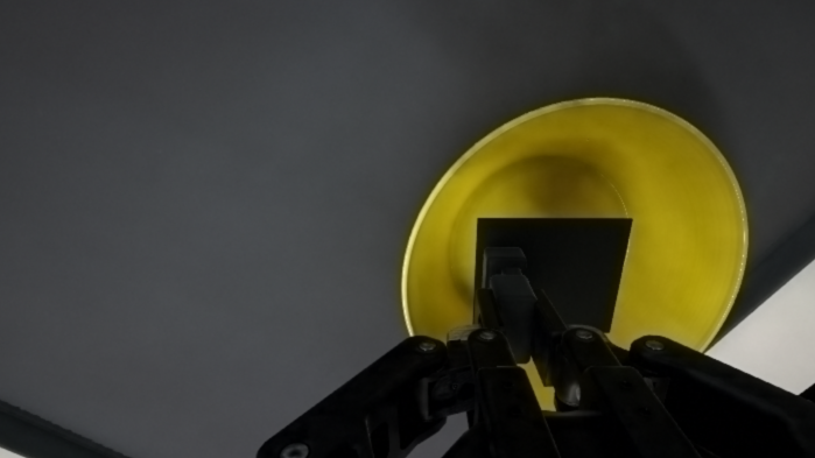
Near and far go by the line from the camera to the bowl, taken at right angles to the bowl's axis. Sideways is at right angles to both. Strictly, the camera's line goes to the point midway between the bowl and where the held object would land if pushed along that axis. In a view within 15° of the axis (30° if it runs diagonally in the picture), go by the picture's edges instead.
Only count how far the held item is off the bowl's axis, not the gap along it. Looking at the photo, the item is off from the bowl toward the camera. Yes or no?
Yes
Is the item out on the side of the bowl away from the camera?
No
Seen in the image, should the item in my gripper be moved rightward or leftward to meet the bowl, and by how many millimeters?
Rightward, 7.5 mm
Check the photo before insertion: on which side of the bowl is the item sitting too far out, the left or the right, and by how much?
The left, 7.5 mm
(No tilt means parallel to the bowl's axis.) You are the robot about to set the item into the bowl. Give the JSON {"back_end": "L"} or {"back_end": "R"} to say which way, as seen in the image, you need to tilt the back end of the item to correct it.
{"back_end": "R"}
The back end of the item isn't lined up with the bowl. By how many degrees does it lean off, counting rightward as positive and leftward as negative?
-4°
